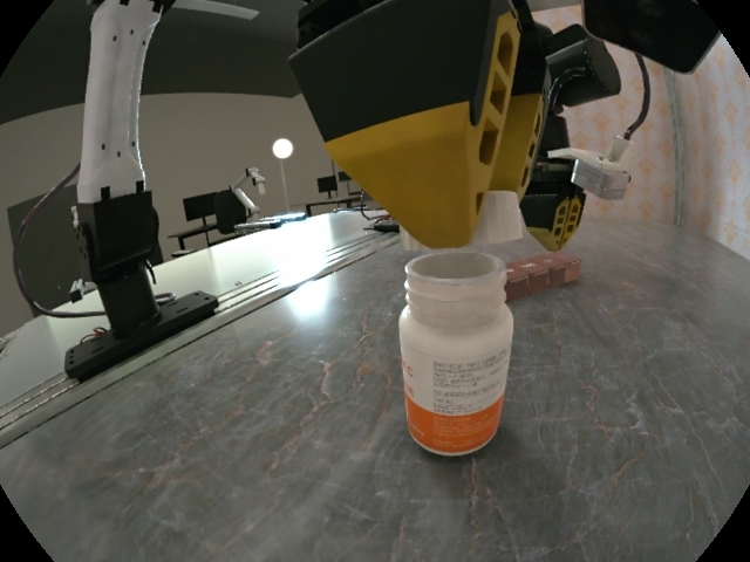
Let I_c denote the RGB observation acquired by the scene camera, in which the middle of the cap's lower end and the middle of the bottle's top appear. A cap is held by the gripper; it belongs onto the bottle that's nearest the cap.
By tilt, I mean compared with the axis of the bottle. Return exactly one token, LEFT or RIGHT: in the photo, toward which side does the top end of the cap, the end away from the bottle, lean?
LEFT

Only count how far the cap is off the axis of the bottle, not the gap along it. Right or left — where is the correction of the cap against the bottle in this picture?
Left

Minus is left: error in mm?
3 mm

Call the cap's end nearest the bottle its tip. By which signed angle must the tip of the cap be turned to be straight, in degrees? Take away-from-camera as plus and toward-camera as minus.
+9°

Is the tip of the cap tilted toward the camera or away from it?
toward

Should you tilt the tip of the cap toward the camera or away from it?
away
